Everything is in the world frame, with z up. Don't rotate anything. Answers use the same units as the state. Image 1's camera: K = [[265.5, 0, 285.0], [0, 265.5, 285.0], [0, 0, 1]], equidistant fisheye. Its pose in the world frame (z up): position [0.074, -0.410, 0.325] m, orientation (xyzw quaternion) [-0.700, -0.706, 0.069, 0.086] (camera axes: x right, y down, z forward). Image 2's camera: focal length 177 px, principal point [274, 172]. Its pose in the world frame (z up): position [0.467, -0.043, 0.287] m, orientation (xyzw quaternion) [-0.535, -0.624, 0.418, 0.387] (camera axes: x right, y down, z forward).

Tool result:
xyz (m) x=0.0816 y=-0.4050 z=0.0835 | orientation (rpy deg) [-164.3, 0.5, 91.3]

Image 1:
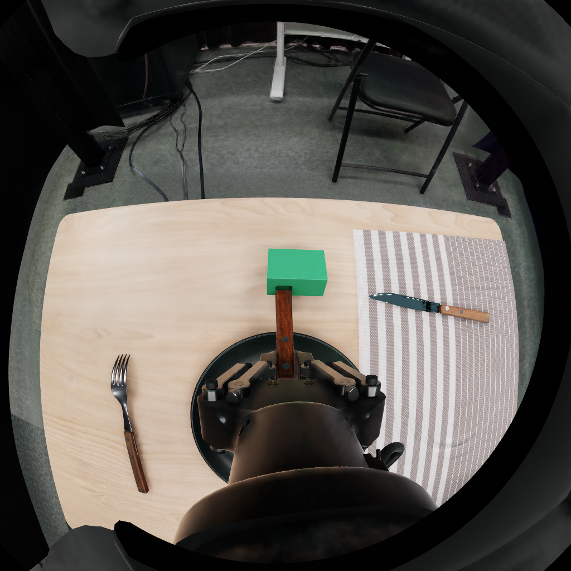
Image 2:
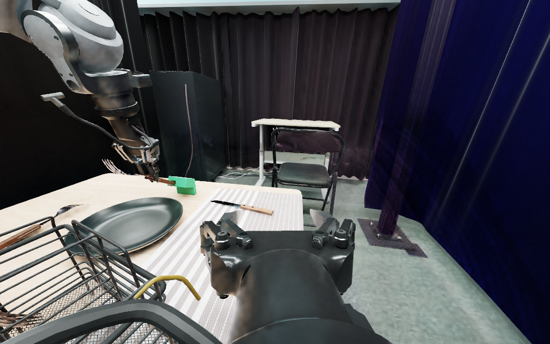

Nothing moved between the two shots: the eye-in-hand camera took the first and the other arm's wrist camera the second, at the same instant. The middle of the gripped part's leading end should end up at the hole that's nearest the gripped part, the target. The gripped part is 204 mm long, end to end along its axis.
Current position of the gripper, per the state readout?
x=0.0816 y=-0.4050 z=0.0835
